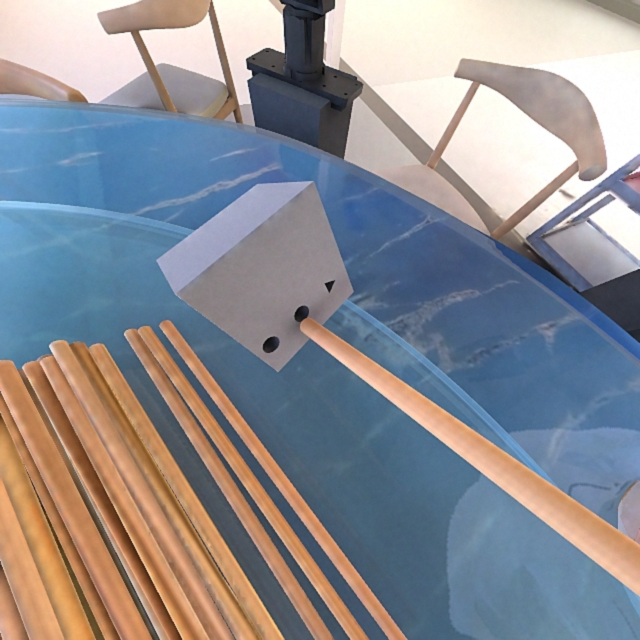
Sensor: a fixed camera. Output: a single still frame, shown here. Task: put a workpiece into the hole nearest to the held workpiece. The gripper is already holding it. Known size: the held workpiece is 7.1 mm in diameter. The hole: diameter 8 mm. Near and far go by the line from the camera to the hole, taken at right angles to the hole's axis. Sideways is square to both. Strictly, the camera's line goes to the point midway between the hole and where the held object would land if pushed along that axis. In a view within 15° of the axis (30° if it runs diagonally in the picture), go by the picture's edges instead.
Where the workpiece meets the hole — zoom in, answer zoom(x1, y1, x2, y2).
zoom(280, 290, 380, 390)
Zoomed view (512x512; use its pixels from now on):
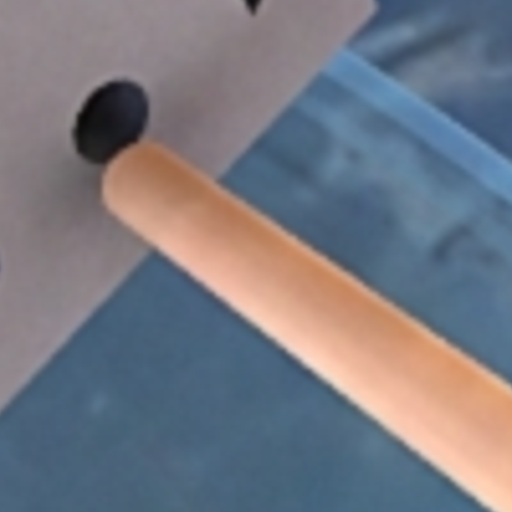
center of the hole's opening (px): x=112, y=122
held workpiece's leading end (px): x=132, y=175
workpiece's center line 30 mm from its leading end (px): x=391, y=366
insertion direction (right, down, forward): [-0.64, -0.41, 0.65]
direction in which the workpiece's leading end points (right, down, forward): [-0.64, -0.42, 0.64]
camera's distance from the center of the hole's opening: 9.0 cm
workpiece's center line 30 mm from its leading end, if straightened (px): x=394, y=361
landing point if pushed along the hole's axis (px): x=114, y=162
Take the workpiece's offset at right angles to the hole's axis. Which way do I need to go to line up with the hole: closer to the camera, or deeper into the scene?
Closer to the camera.
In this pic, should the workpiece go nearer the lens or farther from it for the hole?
Nearer
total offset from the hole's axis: 4.2 mm
